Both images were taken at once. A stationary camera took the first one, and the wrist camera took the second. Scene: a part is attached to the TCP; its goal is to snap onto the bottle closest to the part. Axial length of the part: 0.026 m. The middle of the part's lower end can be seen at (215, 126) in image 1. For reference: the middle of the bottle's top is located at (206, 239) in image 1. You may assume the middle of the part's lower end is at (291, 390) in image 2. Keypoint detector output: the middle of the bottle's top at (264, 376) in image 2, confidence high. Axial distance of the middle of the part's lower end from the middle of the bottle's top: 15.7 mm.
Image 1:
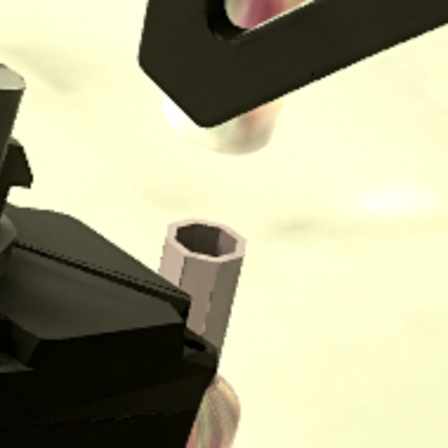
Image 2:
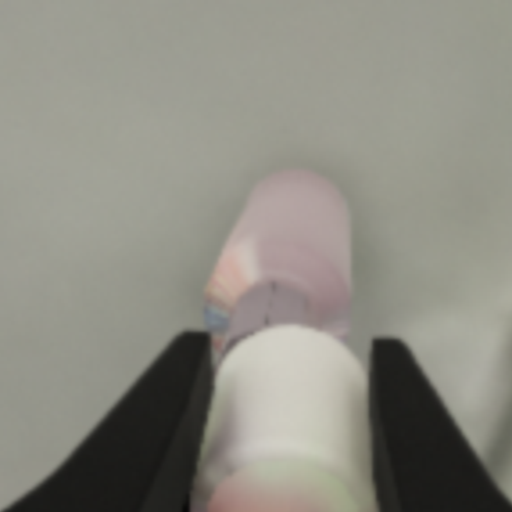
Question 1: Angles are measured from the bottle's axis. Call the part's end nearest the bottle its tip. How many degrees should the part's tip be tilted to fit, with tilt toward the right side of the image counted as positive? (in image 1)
7°
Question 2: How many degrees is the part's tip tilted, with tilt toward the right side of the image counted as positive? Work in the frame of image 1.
-7°
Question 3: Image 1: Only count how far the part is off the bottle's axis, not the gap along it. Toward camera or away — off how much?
5.2 mm away from the camera.
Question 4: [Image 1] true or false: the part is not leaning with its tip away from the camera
false
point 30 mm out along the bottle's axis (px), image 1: (247, 55)
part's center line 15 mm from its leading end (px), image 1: (248, 37)
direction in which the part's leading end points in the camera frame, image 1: [-0.27, 0.71, 0.65]
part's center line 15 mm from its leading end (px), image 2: (287, 460)
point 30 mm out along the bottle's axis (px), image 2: (244, 475)
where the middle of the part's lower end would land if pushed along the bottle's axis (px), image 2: (297, 346)
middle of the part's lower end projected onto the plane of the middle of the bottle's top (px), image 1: (194, 220)
